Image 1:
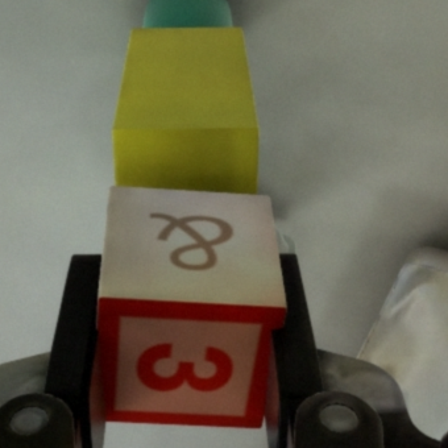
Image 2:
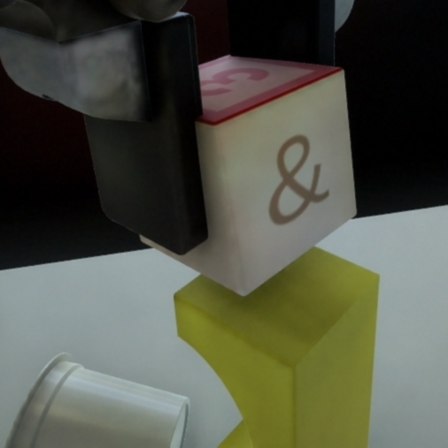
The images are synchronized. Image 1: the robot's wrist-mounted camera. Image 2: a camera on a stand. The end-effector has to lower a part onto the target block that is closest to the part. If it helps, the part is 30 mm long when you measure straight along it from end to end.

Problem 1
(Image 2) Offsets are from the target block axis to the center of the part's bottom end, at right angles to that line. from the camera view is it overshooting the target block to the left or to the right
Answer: to the left
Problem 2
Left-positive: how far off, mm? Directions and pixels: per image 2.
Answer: 5.4 mm
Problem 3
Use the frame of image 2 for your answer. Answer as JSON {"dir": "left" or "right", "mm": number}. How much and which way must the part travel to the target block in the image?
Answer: {"dir": "right", "mm": 5.4}
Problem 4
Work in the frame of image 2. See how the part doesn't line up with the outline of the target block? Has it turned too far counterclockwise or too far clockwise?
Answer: clockwise
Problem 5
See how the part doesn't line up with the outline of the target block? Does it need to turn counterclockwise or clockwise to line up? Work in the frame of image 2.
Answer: counterclockwise
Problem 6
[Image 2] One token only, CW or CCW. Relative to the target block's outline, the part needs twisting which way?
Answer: CCW
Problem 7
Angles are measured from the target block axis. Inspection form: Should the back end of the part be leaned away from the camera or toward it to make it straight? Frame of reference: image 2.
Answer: The back end should be leaned 4° toward the camera.
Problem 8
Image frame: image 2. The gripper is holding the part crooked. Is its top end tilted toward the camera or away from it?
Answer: away
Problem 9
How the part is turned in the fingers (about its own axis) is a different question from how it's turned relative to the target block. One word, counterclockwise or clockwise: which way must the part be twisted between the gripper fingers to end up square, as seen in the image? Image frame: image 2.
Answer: counterclockwise
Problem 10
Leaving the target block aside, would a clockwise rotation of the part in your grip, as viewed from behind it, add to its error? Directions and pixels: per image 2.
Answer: Yes
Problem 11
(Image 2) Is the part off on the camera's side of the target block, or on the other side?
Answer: the other side
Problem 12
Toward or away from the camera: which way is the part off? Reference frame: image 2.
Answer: Away from the camera
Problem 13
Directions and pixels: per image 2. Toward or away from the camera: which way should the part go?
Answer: Toward the camera
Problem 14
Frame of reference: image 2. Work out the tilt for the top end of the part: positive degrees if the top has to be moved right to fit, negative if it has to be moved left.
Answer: +6°
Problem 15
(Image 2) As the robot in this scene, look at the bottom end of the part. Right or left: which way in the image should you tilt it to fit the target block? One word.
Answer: left
